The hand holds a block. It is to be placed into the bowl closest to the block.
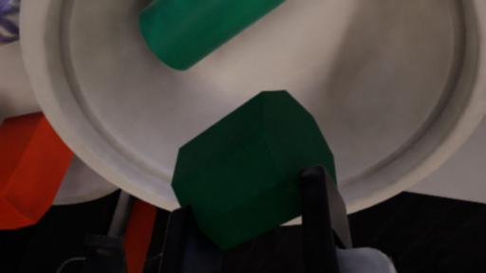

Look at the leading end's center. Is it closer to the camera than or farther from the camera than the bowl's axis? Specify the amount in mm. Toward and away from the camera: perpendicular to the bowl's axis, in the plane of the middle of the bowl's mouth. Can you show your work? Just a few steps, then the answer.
Leading end at [256, 129], bowl at [256, 102]
Gap along the axis ≈ 0.9 mm
Pushed straight in, it lands at [257, 127]
Its miss has a component of 25.2 px farther from the camera
Scale that way ≈ 2.08 px/mm
Offset = 25.2 / 2.08 = 12.1 mm
=> farther, 12.1 mm
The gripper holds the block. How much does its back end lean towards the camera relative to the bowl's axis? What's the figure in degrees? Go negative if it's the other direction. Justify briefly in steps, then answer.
If it were straight, the block would be seen about 45° from end-on
It's seen about 44° from end-on
Its back end leans 45 - 44 = 1° closer to the camera, so its leading end points farther from the camera
=> 1
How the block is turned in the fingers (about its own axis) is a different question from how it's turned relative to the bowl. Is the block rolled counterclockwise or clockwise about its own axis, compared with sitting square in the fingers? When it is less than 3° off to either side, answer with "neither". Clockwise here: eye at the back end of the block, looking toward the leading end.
counterclockwise
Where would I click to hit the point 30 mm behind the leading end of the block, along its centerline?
[253, 196]
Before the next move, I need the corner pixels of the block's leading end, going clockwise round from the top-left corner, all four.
[201, 139], [283, 86], [316, 118], [235, 164]
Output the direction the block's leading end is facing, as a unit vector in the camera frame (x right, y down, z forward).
[0.05, -0.71, 0.71]
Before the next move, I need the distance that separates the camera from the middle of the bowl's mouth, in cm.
14.9 cm
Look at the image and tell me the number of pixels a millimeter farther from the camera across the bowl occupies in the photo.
2.2
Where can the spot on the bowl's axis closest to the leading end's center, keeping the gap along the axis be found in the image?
[256, 103]
